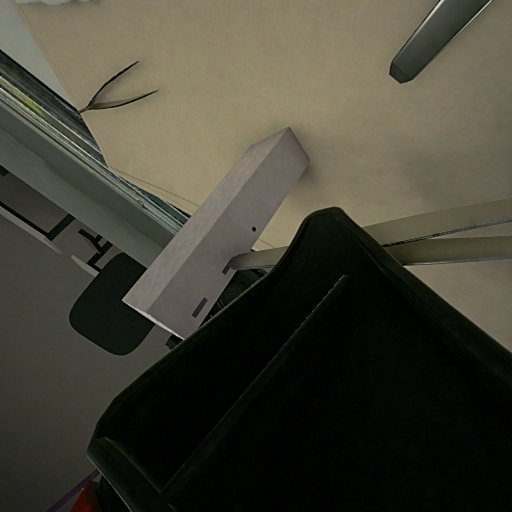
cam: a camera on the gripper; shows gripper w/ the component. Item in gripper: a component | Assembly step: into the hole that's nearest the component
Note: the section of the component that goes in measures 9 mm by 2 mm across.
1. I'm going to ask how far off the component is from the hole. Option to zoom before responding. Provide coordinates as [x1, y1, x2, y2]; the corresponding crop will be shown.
[170, 200, 270, 300]
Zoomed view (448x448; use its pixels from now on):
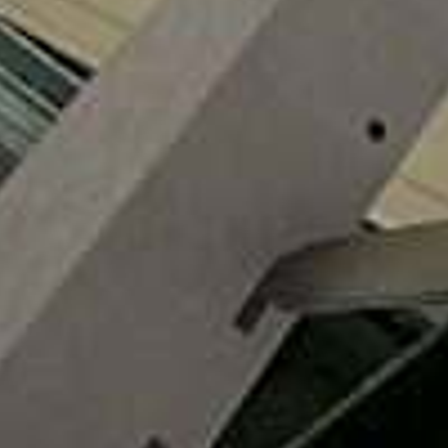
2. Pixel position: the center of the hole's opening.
x=263, y=293
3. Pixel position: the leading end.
x=270, y=280
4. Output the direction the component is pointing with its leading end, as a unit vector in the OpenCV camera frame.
[-0.72, 0.09, 0.69]
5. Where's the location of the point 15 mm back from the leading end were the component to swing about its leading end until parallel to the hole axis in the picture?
x=361, y=285
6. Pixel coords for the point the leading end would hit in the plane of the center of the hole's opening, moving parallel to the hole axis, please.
x=240, y=279
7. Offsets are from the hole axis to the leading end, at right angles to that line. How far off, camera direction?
3.0 mm too close to the camera.
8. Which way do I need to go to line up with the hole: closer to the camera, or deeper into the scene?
Deeper into the scene.
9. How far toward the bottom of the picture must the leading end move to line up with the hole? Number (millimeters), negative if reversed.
1.4
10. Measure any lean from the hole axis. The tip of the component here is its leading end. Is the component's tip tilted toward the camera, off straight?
Yes.
